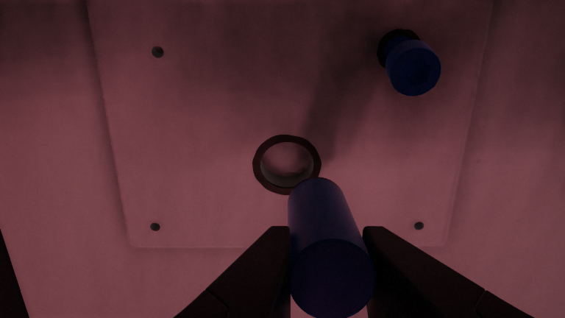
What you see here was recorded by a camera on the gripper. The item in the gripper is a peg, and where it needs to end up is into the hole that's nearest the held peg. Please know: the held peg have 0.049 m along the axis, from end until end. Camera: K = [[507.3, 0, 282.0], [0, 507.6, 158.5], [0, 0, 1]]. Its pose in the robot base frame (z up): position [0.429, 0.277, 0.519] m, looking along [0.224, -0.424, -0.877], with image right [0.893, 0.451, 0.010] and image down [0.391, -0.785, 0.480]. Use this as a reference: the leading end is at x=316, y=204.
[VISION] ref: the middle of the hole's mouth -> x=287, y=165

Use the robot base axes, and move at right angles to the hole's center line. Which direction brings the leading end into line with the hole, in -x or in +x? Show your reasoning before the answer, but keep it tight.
Move right ≈ -7.8 mm, along [0.85, 0.52, 0.00]
Move away from the camera ≈ 0.6 mm, along [0.52, -0.85, 0.00]
x: -7.8 × 0.85 + 0.6 × 0.52 = -6.3 mm
=> -x

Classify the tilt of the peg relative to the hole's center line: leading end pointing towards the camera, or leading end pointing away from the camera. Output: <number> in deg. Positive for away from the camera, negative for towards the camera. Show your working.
If it were straight, the peg would be seen about 34° from end-on
It's seen about 16° from end-on
Its tail end leans 34 - 16 = 18° towards the camera, so its leading end points away from the camera
=> +18

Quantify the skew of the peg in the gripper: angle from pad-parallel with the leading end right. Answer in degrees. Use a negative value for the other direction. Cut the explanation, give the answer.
+1

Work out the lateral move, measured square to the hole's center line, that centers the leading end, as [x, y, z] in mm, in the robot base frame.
[-6.3, -4.6, 0.0]

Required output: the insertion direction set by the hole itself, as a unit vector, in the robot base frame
[0.00, 0.00, -1.00]

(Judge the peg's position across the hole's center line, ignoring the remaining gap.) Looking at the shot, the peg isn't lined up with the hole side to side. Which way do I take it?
Left

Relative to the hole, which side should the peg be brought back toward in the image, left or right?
Left

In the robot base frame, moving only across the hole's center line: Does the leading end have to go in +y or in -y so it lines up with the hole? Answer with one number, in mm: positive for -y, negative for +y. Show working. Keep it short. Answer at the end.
Move right ≈ -7.8 mm, along [0.85, 0.52, 0.00]
Move away from the camera ≈ 0.6 mm, along [0.52, -0.85, 0.00]
y: -7.8 × 0.52 + 0.6 × -0.85 = -4.6 mm
=> +4.6

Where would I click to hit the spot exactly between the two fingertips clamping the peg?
x=318, y=249

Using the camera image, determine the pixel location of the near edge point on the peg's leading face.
x=314, y=176

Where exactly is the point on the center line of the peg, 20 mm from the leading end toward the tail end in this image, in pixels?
x=321, y=228

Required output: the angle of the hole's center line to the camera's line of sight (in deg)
29

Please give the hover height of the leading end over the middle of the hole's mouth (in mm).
24.1

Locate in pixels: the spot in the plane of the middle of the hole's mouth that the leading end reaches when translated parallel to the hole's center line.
x=311, y=162

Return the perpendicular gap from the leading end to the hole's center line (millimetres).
7.8
